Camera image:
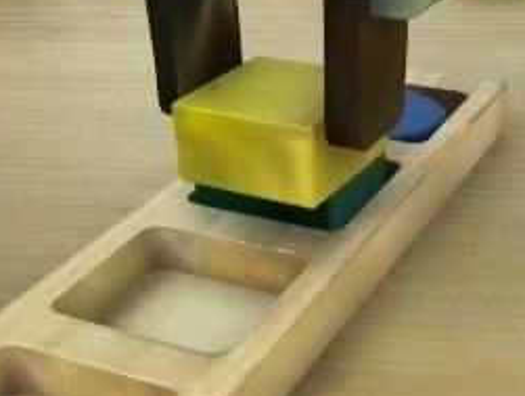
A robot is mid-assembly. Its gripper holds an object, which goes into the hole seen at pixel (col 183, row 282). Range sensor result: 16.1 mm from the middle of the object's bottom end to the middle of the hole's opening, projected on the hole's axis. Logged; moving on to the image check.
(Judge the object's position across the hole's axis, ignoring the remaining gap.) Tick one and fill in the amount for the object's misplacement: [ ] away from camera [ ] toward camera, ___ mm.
Away from camera, 17 mm

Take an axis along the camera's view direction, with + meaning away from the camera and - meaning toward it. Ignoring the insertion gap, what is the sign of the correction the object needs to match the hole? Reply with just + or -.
-

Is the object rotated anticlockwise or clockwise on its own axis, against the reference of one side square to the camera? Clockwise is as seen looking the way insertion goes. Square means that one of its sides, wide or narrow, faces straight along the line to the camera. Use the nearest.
clockwise

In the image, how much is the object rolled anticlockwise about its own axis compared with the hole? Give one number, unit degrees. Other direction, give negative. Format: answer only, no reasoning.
-4

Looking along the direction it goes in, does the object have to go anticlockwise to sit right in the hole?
Yes

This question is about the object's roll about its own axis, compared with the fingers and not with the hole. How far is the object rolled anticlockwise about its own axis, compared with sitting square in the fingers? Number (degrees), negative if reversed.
0

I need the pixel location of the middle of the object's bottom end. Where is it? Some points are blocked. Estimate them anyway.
(285, 165)

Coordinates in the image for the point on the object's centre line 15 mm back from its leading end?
(282, 96)

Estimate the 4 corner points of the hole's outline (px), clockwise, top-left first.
(41, 308), (152, 221), (317, 257), (222, 356)

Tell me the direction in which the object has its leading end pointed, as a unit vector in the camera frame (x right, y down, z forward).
[0.04, 0.87, 0.49]

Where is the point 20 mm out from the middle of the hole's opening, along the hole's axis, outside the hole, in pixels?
(175, 191)

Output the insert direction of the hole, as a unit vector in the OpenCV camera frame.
[0.02, 0.86, 0.50]

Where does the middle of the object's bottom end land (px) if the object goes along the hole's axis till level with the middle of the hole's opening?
(288, 234)

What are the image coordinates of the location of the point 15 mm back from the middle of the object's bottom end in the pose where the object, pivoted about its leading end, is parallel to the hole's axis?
(283, 96)
